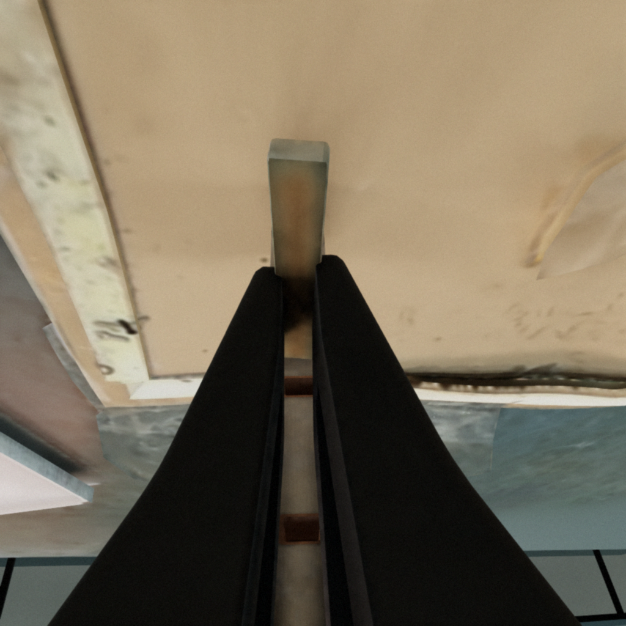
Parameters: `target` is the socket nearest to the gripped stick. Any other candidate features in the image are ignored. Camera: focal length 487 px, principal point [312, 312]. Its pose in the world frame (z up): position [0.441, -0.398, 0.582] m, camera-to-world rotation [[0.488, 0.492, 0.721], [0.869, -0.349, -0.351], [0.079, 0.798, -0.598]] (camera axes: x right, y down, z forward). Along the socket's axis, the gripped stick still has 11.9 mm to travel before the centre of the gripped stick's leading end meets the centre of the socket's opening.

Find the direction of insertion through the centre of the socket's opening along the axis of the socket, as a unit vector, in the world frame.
[0.87, -0.50, 0.00]
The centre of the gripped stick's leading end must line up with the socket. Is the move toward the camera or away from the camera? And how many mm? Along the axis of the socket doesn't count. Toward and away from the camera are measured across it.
0.2 mm toward
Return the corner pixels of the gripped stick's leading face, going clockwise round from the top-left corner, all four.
[281, 342], [315, 344], [313, 360], [280, 358]
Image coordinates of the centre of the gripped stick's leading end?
[297, 351]
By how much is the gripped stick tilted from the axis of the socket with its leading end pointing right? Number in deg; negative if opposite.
-1
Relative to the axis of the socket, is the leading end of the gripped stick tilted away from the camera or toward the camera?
away
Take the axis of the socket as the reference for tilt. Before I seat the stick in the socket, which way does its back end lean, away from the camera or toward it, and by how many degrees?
Toward the camera, by 7 degrees.
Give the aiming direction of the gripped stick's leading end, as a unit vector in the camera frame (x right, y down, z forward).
[-0.03, 0.49, 0.87]
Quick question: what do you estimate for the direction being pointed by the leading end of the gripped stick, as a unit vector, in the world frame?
[0.85, -0.50, -0.13]
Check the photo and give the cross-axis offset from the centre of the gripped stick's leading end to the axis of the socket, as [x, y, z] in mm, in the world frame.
[0.1, 0.2, 0.2]
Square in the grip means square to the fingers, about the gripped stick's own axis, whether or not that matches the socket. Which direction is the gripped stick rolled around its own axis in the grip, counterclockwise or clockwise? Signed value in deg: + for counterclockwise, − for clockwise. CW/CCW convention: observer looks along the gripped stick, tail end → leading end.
-5
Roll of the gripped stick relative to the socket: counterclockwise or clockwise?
clockwise
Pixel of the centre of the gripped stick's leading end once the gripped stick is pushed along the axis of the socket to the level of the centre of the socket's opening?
[298, 385]
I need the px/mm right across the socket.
5.3
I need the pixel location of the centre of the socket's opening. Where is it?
[300, 386]
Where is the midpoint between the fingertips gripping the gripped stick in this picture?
[297, 290]
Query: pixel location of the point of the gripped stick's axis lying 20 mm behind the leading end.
[298, 288]
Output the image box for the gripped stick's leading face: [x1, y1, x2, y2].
[280, 342, 315, 360]
